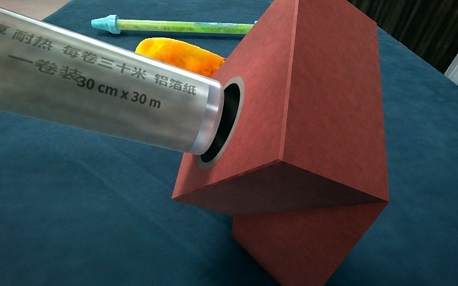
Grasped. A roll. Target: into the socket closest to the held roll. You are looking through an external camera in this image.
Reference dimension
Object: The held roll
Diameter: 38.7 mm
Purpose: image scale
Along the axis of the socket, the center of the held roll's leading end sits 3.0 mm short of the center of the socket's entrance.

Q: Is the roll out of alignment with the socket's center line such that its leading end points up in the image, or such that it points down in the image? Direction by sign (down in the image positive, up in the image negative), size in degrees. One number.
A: -6
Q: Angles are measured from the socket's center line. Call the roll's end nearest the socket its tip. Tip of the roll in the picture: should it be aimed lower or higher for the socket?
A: lower
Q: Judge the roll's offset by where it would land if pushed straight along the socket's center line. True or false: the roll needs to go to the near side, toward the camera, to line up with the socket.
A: True
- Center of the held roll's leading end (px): (210, 119)
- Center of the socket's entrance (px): (218, 122)
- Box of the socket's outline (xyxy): [200, 83, 240, 162]
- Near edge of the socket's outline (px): (232, 128)
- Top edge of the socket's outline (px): (234, 82)
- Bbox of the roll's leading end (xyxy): [198, 83, 225, 155]
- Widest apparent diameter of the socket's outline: 85 px
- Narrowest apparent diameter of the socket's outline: 26 px
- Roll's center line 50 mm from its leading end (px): (104, 89)
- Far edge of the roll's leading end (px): (203, 116)
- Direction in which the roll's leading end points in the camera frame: [0.91, 0.23, 0.34]
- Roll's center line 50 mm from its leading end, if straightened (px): (108, 77)
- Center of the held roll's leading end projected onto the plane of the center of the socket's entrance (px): (216, 121)
